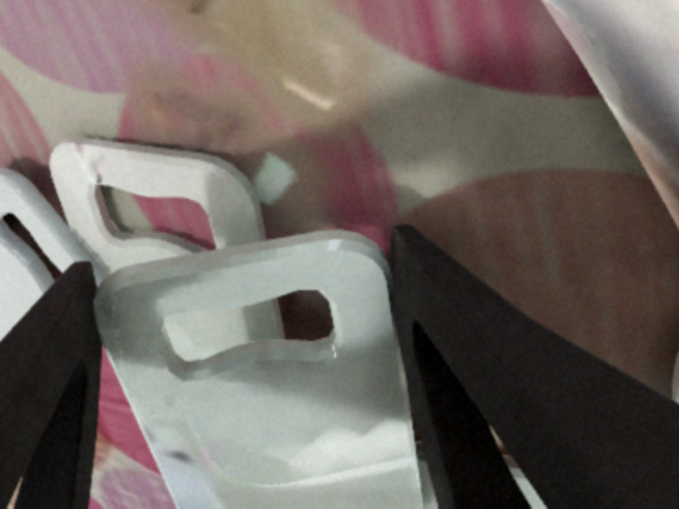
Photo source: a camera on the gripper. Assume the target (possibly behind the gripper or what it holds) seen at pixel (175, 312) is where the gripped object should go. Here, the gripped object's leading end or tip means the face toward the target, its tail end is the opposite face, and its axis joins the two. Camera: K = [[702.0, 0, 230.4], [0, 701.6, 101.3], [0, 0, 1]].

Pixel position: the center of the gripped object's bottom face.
(274, 407)
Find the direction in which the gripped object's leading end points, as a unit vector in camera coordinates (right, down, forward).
[-0.02, -0.51, 0.86]
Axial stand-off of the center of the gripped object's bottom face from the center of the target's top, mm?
13.5 mm
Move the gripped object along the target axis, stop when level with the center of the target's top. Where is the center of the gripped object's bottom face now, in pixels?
(301, 353)
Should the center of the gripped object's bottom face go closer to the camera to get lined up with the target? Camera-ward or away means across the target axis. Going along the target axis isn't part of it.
No
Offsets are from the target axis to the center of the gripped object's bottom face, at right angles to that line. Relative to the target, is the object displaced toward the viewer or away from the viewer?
Toward the viewer
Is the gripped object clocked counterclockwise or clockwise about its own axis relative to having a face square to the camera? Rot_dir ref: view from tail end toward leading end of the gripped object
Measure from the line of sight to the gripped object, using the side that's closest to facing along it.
Counterclockwise
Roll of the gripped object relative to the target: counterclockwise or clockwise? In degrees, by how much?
2 degrees counterclockwise
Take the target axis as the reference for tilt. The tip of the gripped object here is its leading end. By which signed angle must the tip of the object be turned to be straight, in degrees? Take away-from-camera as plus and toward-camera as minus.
-13°
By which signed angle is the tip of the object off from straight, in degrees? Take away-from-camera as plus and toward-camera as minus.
+13°
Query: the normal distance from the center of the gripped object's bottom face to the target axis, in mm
29.7
